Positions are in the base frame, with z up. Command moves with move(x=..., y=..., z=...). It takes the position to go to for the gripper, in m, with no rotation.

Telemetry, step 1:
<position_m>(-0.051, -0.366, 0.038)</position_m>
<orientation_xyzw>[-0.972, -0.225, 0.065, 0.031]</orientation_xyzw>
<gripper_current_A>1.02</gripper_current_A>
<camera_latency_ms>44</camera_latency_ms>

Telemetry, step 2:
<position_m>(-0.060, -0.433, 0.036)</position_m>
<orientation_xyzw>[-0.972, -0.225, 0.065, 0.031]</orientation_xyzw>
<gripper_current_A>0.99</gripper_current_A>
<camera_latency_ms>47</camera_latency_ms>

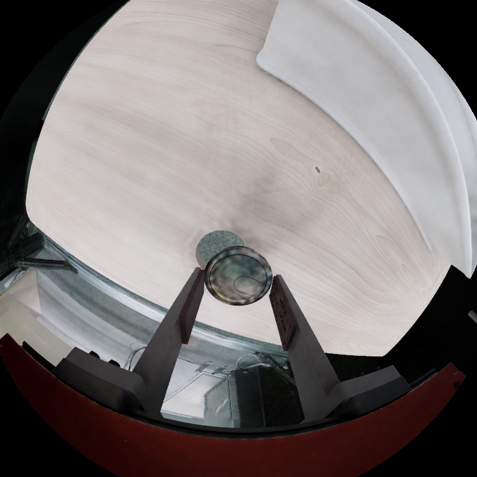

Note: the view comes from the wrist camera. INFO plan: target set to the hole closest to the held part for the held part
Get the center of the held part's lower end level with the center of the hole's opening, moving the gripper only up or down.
move(x=-0.060, y=-0.433, z=0.013)

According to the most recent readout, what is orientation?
[-0.972, -0.225, 0.065, 0.031]

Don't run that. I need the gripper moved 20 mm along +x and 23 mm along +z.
move(x=-0.040, y=-0.433, z=0.059)

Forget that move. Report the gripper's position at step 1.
(-0.051, -0.366, 0.038)
